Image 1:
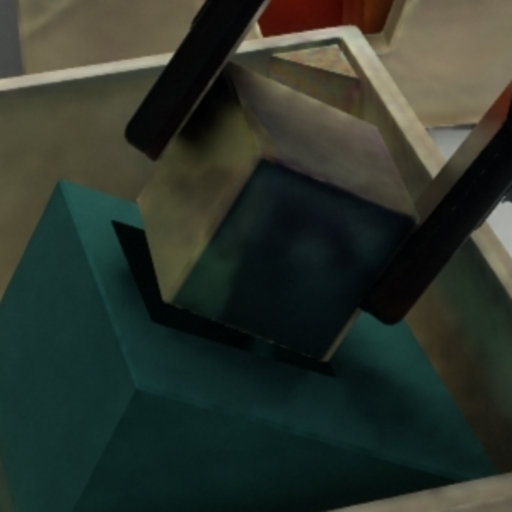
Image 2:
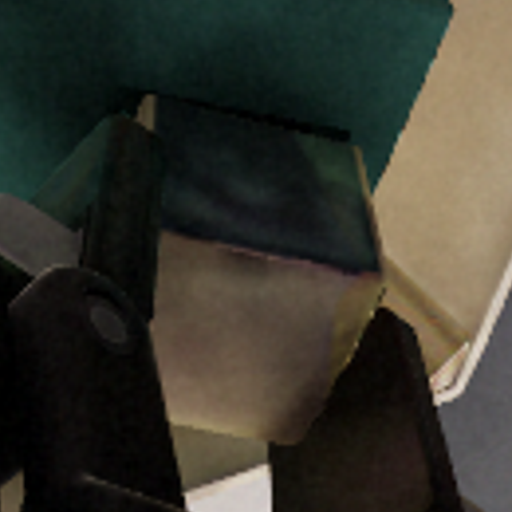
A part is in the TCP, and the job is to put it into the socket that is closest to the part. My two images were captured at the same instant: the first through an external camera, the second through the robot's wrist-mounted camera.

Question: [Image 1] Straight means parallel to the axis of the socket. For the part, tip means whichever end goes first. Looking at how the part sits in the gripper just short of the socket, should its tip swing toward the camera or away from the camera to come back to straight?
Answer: Its tip should swing 3° toward the camera.
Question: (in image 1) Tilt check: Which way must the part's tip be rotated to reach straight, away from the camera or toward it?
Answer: The tip must be rotated 3° toward the camera.
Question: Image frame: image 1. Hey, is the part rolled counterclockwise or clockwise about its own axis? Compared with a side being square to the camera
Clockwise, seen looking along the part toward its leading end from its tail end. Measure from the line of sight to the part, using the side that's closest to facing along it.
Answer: Counterclockwise
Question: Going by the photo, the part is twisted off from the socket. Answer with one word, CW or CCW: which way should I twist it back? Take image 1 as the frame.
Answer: CCW
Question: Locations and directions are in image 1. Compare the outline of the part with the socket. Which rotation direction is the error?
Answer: Clockwise
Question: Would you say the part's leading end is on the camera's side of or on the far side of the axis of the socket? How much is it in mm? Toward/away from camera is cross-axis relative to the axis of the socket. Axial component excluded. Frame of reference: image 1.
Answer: Camera's side, 3.1 mm
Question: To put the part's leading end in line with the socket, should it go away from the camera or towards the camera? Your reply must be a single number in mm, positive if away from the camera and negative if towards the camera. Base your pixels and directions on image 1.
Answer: 3.1
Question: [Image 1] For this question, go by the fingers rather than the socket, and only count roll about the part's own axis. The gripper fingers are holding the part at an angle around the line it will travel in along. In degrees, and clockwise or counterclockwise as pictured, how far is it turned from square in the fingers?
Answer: 25 degrees, counterclockwise
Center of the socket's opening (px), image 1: [221, 297]
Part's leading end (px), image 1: [229, 281]
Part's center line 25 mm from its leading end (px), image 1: [312, 151]
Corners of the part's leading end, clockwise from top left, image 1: [134, 199], [290, 262], [327, 365], [160, 302]
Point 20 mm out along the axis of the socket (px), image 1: [278, 189]
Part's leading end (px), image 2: [220, 207]
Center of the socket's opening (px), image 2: [203, 199]
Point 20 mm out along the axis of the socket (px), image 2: [207, 303]
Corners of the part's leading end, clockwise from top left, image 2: [145, 90], [361, 144], [286, 307], [86, 261]
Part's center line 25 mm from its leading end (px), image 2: [224, 332]
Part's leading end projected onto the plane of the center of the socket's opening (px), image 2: [219, 186]
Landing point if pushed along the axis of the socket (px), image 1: [217, 303]
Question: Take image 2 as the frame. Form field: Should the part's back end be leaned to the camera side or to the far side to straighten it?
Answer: The back end should be leaned 5° to the far side.
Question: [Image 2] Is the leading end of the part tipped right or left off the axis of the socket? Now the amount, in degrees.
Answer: Right, 1°
